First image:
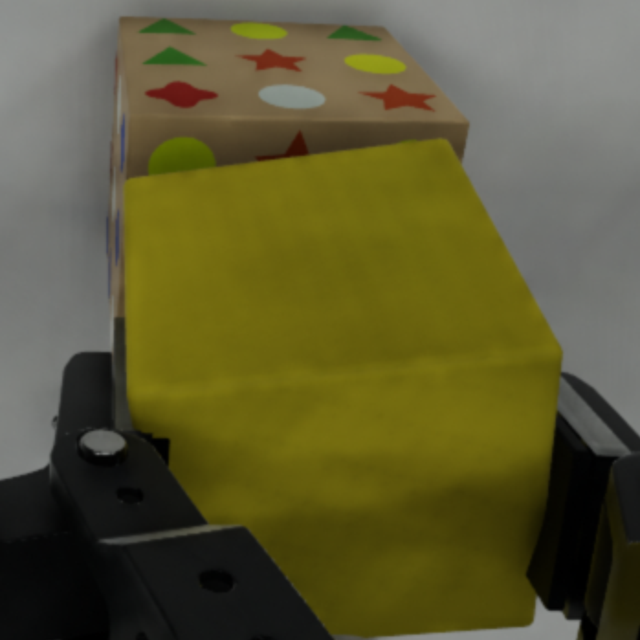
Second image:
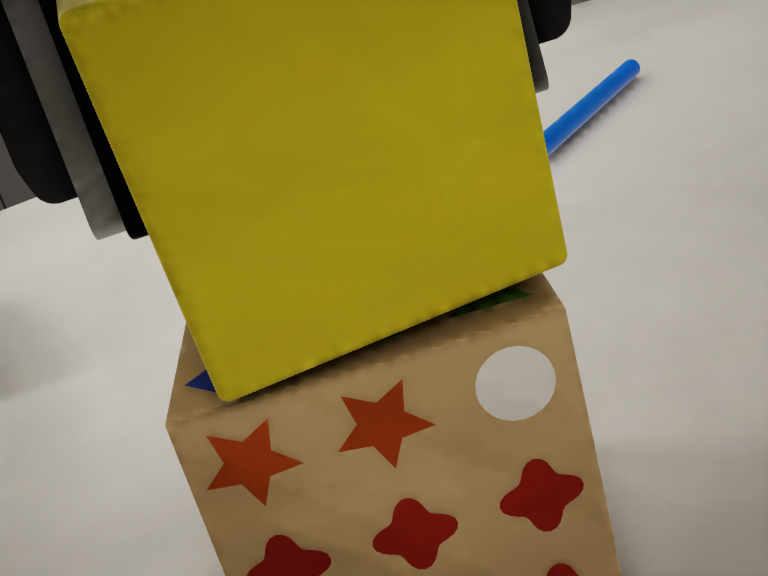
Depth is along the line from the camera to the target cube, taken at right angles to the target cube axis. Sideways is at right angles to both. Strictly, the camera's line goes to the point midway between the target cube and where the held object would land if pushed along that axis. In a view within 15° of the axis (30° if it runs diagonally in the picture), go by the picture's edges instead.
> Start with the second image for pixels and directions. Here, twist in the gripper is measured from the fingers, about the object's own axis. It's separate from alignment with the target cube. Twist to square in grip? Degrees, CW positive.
+10°
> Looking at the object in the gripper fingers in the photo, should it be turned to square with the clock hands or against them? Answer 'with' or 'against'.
with
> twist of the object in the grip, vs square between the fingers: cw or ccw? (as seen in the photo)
ccw
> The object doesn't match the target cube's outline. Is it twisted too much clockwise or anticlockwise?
anticlockwise
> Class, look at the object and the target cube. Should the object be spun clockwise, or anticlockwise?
clockwise
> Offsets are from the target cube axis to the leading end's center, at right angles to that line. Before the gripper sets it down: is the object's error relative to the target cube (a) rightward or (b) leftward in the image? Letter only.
a
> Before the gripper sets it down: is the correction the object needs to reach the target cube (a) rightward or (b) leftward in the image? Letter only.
b
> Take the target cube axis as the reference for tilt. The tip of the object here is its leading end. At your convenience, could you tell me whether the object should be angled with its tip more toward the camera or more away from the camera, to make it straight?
Toward
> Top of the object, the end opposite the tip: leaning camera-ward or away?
Camera-ward
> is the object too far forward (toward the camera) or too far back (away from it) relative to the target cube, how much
too far forward, 0.8 mm
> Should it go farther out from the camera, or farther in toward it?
Farther out from the camera, 0.8 mm.
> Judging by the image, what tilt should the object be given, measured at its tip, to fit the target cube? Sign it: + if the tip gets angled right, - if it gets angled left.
-2°
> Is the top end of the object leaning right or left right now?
Left
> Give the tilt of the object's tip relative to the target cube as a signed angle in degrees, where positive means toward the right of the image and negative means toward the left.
+2°
